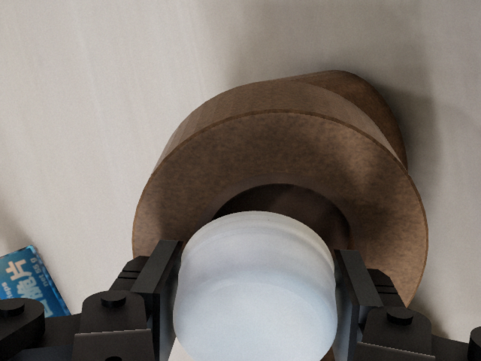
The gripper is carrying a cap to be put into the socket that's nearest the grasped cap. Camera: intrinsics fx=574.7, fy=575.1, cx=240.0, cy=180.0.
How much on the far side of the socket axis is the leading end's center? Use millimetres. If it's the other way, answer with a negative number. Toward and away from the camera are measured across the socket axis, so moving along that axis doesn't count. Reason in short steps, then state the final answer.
Leading end at (256, 273), socket at (278, 253)
Gap along the axis ≈ 12.0 mm
Pushed straight in, it lands at (257, 251)
Its miss has a component of 2.6 px closer to the camera
Scale that way ≈ 3.08 px/mm
Offset = 2.6 / 3.08 = 0.8 mm
=> -0.8

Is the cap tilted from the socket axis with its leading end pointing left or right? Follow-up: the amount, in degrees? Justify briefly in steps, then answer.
Leading end at (256, 273)
20 mm back along its center line: (254, 329)
If it were straight, that would be at (255, 317)
The difference has a component of 1.7 px left
At about 4.24 px/mm, that's 1.7 / 4.24 = 0.4 mm
Its tail end leans asin(0.4 / 20) = 1° that way, so its leading end points right
=> Right, 1°

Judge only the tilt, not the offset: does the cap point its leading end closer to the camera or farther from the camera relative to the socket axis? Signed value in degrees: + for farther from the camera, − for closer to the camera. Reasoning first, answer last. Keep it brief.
If it were straight, the cap would be seen about 31° from end-on
It's seen about 42° from end-on
Its tail end leans 42 - 31 = 11° farther from the camera, so its leading end points closer to the camera
=> -11

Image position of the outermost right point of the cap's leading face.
(334, 273)

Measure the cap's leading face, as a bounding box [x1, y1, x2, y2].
[179, 210, 333, 327]

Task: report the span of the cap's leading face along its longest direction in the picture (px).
154 px

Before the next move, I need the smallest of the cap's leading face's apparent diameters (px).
117 px

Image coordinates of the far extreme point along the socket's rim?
(278, 317)

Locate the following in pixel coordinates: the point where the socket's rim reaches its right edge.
(355, 253)

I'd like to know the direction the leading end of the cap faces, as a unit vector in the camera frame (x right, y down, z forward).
[0.05, -0.54, 0.84]
